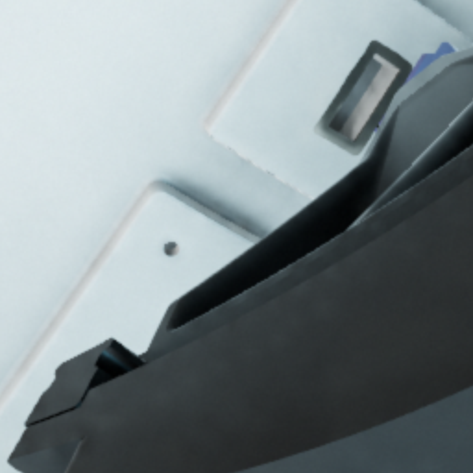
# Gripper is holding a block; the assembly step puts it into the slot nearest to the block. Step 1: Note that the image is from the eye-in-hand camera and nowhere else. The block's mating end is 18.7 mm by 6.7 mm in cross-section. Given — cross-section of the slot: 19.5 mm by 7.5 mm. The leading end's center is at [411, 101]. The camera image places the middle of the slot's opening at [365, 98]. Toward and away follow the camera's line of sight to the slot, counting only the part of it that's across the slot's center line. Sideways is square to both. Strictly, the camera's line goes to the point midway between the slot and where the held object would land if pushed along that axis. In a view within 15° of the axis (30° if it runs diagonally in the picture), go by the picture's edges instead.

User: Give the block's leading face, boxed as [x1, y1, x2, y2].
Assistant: [373, 53, 446, 148]

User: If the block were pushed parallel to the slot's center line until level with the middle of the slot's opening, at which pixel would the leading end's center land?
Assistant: [378, 89]

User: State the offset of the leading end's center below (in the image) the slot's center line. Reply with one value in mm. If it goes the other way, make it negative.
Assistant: -3.0

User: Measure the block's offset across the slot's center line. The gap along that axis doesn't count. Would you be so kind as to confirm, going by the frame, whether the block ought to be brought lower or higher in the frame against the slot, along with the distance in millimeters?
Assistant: Lower, 3.0 mm

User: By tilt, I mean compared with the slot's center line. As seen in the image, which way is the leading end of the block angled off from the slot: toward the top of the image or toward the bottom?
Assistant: bottom

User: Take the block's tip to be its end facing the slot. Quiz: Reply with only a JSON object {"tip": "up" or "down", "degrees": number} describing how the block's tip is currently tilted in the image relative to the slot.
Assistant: {"tip": "down", "degrees": 6}

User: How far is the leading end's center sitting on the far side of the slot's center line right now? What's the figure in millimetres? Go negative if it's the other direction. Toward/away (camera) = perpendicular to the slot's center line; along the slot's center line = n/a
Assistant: 2.1

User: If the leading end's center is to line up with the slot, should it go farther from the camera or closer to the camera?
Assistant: Closer

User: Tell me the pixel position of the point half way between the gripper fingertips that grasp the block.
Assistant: [445, 93]

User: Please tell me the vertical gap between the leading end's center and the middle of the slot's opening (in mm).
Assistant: 17.2 mm
